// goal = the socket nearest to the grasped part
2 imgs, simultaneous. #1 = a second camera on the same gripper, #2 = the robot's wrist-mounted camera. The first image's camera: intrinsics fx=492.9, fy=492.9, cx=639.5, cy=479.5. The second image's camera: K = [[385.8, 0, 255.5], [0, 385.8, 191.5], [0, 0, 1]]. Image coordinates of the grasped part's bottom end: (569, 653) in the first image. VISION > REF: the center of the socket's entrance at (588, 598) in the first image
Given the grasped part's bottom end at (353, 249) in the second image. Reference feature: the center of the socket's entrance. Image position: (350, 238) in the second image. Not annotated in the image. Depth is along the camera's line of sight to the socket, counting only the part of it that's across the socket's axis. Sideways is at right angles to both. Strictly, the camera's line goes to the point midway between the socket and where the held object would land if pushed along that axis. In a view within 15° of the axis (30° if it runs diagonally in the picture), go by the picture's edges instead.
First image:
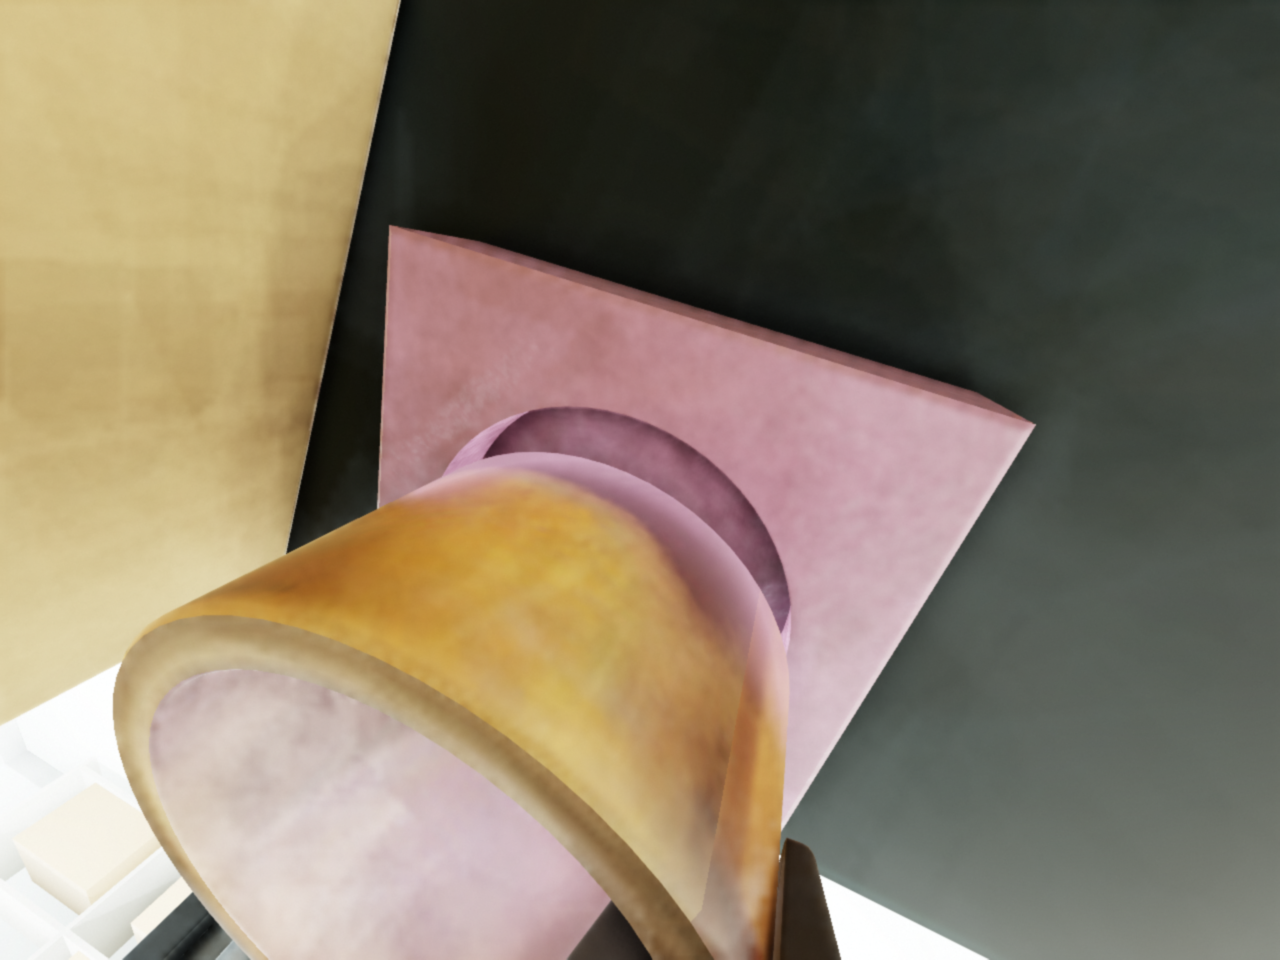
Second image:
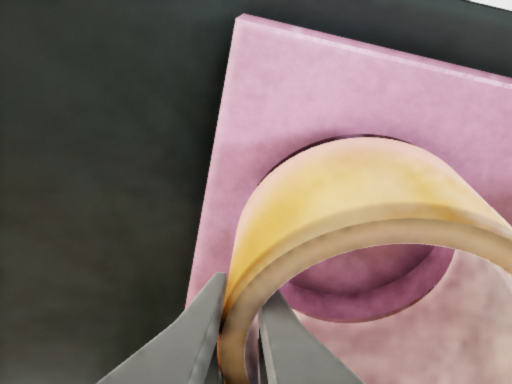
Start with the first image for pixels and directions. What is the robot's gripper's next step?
Shift the grasped part 3 mm to the left and 3 mm toward the viewer. Then slide it straight in.
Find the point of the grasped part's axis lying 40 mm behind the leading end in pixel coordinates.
(429, 858)
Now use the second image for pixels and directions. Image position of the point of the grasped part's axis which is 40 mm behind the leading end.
(379, 338)
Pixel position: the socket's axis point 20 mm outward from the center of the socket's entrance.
(360, 271)
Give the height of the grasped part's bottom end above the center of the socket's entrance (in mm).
13 mm
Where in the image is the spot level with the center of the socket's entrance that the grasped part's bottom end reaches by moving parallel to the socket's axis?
(347, 229)
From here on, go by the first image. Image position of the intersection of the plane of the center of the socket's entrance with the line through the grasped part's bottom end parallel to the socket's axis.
(595, 615)
